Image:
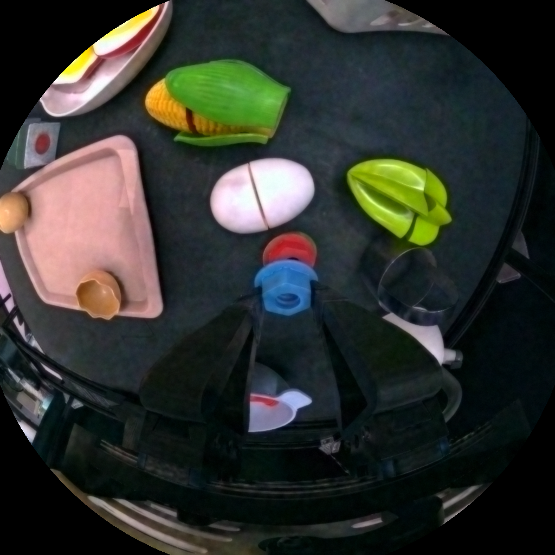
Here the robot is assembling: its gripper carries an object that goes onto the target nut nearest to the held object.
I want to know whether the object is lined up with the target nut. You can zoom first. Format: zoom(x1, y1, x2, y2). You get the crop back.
zoom(230, 210, 340, 320)
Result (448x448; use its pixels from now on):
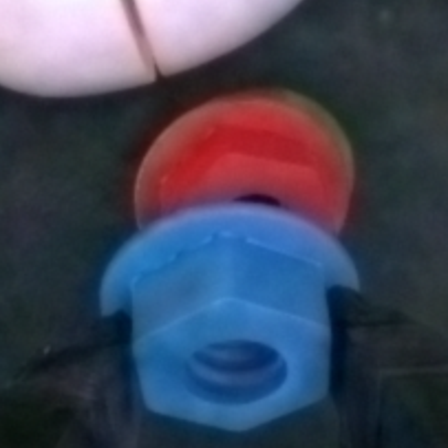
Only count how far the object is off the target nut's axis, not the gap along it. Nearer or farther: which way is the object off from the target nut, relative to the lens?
Farther
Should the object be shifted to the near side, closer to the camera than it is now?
Yes
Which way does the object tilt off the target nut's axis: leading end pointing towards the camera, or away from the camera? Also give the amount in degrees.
Towards, 14°
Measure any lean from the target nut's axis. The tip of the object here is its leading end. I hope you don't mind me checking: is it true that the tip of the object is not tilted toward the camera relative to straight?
No
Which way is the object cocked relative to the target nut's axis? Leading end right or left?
Right
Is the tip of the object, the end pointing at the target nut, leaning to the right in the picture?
Yes
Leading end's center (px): (229, 295)
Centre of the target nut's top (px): (254, 235)
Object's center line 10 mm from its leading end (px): (233, 354)
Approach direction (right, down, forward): [-0.07, -0.51, 0.85]
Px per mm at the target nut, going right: 6.9
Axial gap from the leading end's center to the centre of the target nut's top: 12 mm
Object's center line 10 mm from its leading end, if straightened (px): (237, 339)
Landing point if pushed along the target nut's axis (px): (220, 250)
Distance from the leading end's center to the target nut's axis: 5 mm
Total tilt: 15°
